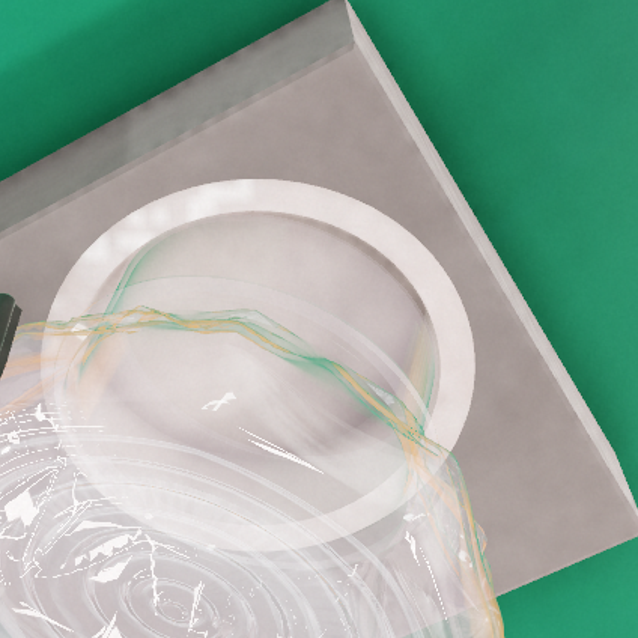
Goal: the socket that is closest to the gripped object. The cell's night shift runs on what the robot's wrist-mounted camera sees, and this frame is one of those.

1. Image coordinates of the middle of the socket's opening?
(255, 375)
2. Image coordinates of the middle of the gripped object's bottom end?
(270, 344)
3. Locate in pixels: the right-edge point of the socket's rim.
(440, 368)
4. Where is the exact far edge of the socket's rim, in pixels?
(263, 525)
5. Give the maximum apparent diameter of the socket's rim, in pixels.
366
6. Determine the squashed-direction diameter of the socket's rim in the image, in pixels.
313
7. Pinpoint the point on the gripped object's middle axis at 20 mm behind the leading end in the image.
(228, 461)
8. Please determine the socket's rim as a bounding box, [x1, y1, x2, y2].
[73, 210, 440, 525]
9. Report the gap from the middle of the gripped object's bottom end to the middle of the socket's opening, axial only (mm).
9.5
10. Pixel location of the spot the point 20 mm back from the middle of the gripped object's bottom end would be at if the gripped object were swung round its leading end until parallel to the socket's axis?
(276, 435)
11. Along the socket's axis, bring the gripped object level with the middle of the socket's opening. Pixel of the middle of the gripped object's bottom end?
(268, 306)
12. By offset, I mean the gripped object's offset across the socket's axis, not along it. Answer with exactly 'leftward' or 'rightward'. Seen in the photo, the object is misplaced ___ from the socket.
rightward
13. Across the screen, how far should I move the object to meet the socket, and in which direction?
2.2 mm to the left
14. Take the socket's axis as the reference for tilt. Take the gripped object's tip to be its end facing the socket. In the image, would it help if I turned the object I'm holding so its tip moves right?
No
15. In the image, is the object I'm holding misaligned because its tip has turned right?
Yes
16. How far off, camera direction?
10.4 mm too close to the camera.
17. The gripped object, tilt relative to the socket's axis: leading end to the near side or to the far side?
near side
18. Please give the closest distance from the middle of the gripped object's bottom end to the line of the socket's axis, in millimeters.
10.7
